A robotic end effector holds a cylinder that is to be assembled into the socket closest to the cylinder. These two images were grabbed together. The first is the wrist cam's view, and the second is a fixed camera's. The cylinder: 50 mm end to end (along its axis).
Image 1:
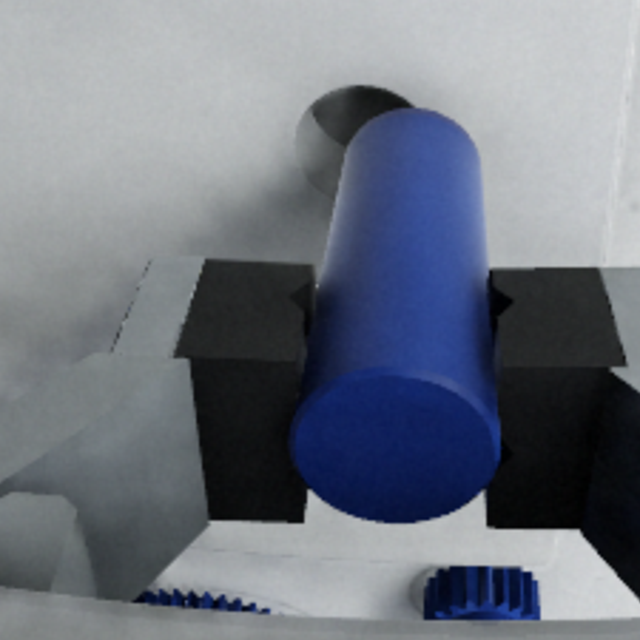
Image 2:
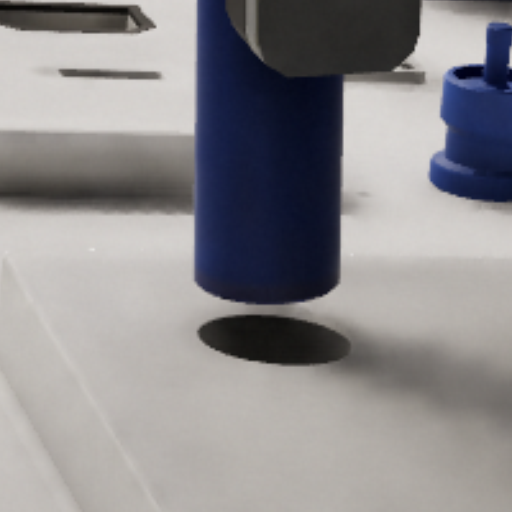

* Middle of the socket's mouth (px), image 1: [363, 148]
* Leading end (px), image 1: [412, 169]
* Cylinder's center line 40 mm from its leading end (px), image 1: [399, 377]
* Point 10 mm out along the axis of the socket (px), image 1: [356, 191]
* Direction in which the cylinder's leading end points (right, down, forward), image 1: [0.06, -0.42, 0.90]
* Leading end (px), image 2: [266, 282]
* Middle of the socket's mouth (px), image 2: [274, 339]
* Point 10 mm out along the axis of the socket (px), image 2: [283, 252]
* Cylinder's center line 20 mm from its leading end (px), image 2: [269, 109]
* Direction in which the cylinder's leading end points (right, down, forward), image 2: [-0.02, 0.94, 0.34]
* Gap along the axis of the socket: 4 mm
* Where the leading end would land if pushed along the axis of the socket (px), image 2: [262, 320]
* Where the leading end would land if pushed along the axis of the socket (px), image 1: [413, 151]
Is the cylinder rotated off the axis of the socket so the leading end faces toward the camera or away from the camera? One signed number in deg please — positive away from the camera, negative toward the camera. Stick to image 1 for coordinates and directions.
5
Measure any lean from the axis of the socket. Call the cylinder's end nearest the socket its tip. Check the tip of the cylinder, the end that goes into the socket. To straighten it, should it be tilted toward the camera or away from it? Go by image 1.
Toward the camera
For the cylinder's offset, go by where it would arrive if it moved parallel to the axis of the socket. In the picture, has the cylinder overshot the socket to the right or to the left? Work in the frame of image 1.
It has overshot to the right.
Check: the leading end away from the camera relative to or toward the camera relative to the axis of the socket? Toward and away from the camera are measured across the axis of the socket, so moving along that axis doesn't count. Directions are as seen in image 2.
Away
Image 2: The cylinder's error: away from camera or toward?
Away from the camera.
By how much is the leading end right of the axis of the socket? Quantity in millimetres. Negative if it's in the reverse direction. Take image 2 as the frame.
-2
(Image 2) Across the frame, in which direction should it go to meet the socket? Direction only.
right
